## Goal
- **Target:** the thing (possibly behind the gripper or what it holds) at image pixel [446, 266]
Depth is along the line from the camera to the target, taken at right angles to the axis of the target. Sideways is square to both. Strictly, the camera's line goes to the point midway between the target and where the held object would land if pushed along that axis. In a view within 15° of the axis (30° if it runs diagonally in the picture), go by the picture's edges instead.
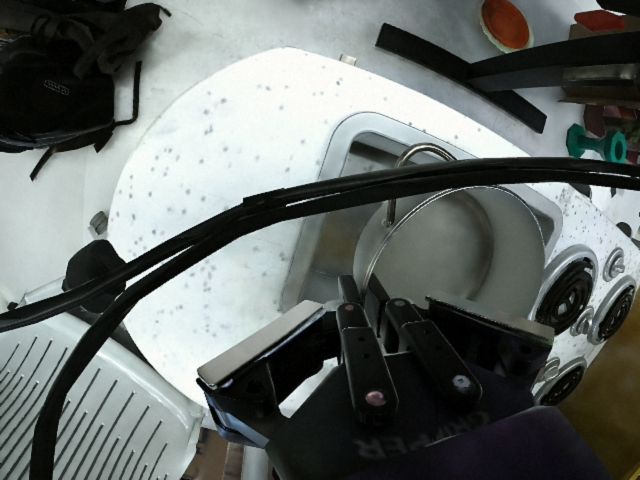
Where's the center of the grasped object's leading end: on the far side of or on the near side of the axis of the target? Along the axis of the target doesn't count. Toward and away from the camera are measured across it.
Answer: near side
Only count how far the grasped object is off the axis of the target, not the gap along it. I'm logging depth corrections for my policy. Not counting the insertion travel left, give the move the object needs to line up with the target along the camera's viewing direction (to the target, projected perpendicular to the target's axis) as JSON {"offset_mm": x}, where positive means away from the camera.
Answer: {"offset_mm": 32.0}
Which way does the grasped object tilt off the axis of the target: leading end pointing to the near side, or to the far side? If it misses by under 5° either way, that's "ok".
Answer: ok
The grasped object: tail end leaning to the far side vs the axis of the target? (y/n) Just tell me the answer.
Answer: no
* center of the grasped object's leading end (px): (427, 258)
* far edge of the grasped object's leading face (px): (460, 296)
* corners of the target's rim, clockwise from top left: (356, 126), (557, 221), (487, 347), (293, 314)
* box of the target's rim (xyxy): [293, 126, 557, 347]
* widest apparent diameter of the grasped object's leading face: 135 px
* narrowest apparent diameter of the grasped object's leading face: 113 px
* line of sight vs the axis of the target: 39°
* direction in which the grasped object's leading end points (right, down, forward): [-0.07, -0.30, 0.95]
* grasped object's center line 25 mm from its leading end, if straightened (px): (440, 274)
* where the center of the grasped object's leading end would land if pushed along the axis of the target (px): (419, 249)
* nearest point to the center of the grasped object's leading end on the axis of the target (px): (454, 276)
